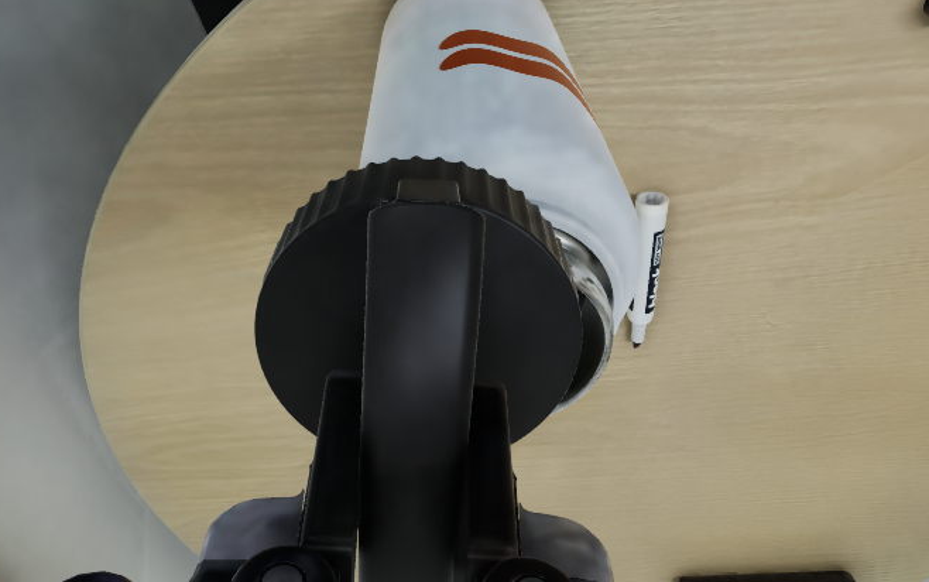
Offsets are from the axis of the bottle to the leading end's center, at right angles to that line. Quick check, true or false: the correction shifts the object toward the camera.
False
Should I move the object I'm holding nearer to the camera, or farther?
I should move it farther.
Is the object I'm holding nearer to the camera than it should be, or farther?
It's nearer than it should be.
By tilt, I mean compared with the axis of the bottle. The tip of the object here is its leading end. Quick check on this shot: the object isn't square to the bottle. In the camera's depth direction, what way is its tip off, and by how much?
Away from the camera, 7.9°
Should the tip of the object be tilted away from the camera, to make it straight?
No
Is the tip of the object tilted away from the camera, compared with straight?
Yes
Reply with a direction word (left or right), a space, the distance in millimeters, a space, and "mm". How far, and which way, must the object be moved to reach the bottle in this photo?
right 19.5 mm
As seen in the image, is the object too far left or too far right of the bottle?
Too far left
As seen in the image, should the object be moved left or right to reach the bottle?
Right
